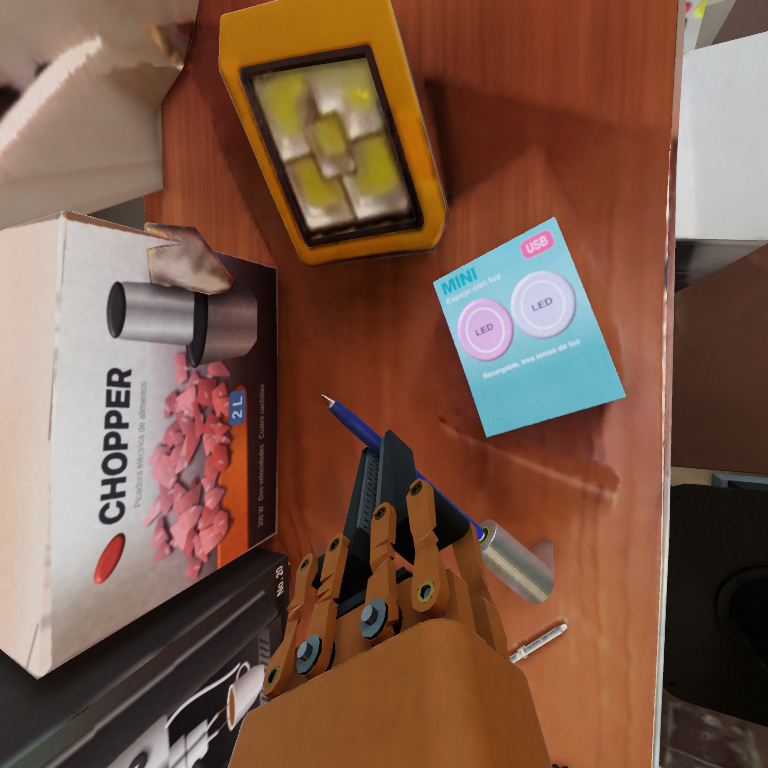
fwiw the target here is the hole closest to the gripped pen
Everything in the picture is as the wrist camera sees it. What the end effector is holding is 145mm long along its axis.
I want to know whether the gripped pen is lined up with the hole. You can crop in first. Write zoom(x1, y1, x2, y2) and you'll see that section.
zoom(440, 470, 540, 570)
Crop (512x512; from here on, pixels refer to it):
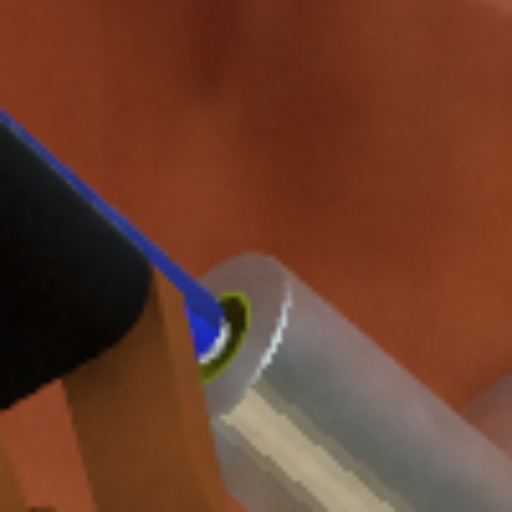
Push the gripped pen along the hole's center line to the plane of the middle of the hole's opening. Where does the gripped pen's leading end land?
(226, 354)
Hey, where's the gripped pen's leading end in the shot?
(207, 338)
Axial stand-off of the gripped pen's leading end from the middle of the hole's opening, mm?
3.4 mm
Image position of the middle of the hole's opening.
(211, 339)
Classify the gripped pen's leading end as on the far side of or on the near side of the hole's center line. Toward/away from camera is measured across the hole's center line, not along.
Near side
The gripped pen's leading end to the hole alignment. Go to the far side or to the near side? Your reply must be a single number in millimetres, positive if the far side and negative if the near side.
5.5
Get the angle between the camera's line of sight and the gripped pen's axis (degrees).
49 degrees
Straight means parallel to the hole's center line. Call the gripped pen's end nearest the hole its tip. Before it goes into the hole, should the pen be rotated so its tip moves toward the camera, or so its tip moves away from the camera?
It should be rotated so its tip moves toward the camera.
